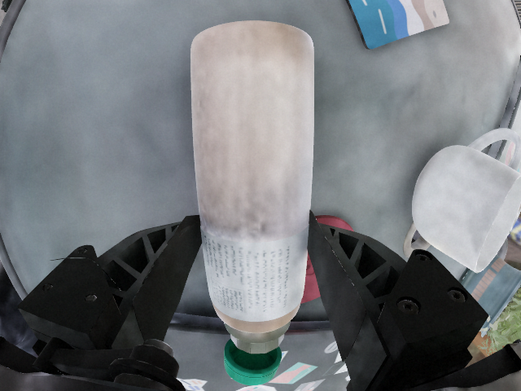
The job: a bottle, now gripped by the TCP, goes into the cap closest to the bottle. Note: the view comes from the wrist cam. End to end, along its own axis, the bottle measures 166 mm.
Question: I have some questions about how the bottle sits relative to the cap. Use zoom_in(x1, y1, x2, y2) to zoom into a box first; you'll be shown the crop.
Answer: zoom_in(130, 71, 450, 391)
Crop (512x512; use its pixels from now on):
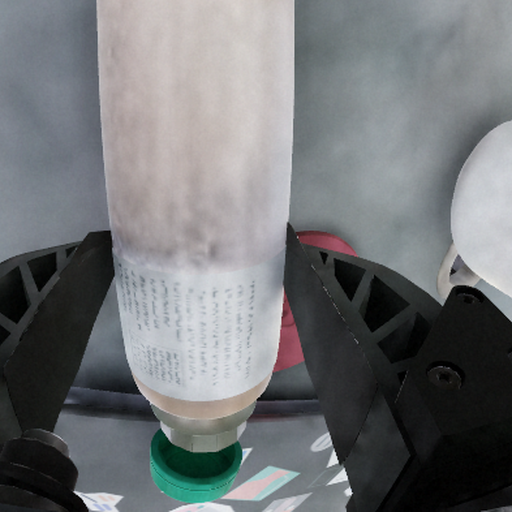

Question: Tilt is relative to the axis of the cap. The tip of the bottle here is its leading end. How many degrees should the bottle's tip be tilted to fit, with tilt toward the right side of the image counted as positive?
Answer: -8°

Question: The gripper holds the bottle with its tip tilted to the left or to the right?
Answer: The tip is tilted to the right.

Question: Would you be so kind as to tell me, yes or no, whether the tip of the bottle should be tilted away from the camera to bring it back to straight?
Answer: No

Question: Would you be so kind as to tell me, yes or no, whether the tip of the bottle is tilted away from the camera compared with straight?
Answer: Yes

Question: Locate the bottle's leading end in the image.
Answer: [203, 420]

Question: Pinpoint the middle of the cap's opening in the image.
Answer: [197, 448]

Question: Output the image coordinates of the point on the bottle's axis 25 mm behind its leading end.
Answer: [202, 377]

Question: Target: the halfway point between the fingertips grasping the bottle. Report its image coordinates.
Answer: [199, 230]

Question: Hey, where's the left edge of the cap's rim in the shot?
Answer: [158, 441]

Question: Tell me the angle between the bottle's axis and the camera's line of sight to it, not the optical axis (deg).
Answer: 40

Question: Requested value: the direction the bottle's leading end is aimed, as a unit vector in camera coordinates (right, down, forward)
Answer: [0.01, 0.95, 0.31]

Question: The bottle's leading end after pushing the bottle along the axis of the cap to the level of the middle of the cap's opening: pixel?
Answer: [197, 449]

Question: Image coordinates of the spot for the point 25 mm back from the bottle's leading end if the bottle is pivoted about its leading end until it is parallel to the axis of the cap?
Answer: [212, 375]
